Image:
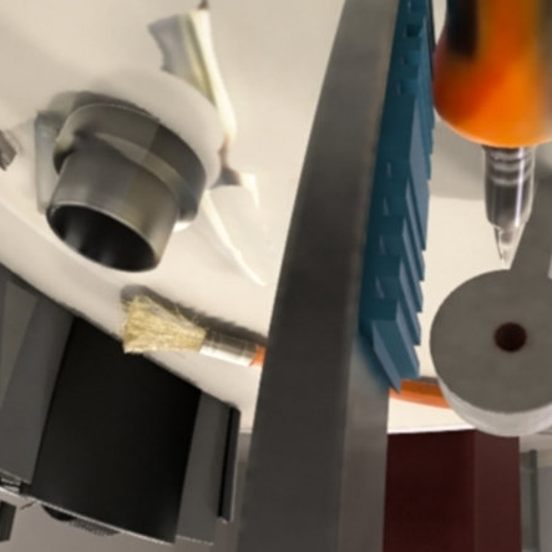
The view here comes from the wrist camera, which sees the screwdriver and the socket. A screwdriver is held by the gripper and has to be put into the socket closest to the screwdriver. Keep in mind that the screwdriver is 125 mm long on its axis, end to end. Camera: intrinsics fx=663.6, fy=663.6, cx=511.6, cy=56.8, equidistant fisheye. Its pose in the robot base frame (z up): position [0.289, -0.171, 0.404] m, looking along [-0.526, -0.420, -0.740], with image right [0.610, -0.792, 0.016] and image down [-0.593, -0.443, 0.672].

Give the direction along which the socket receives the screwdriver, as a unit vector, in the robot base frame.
[-0.79, -0.62, 0.00]

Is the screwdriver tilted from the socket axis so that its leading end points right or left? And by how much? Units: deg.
left, 2°

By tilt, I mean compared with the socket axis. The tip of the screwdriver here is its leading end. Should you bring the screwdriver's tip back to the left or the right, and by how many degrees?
The right, 2°

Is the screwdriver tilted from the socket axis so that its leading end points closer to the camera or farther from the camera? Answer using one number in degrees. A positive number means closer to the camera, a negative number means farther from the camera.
3

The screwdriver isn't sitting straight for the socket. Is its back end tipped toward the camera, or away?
Away

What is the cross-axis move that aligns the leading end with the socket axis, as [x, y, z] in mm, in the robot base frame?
[0.2, -0.3, -0.1]

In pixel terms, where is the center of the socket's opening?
[510, 337]

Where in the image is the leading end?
[506, 264]

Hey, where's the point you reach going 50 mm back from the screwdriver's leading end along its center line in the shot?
[510, 63]

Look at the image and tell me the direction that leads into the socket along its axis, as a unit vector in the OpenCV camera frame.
[0.01, 0.74, 0.67]

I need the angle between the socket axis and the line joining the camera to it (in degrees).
24°

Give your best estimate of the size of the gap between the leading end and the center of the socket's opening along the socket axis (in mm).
35.0 mm

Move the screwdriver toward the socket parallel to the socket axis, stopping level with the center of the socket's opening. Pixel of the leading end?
[509, 337]

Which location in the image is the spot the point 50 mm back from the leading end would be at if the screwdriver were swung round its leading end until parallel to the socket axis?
[499, 75]

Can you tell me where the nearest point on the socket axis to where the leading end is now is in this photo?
[508, 264]
